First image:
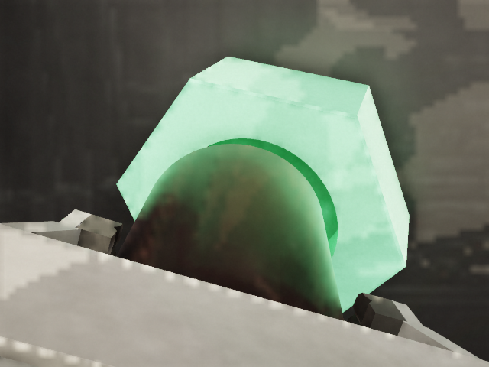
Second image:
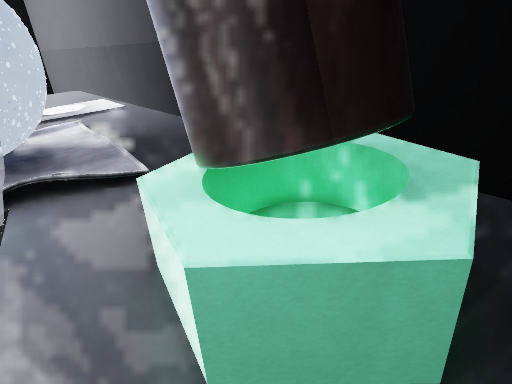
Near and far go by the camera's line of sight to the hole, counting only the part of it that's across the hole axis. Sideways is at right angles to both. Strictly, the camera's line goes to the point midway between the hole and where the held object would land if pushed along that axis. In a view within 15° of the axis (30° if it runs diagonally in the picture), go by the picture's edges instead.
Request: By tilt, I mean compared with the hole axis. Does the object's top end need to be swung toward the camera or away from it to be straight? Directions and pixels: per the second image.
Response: The top end needs to be swung toward the camera.
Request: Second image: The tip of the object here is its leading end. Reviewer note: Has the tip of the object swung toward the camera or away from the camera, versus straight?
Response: The tip has swung 10° toward the camera.
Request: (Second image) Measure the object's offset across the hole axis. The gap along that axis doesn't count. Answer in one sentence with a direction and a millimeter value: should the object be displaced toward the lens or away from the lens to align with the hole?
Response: It should be displaced 5.3 mm away from the lens.
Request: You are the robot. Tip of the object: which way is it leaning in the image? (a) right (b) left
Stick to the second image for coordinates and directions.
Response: a
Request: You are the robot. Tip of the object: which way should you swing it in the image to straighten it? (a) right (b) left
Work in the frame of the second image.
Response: b
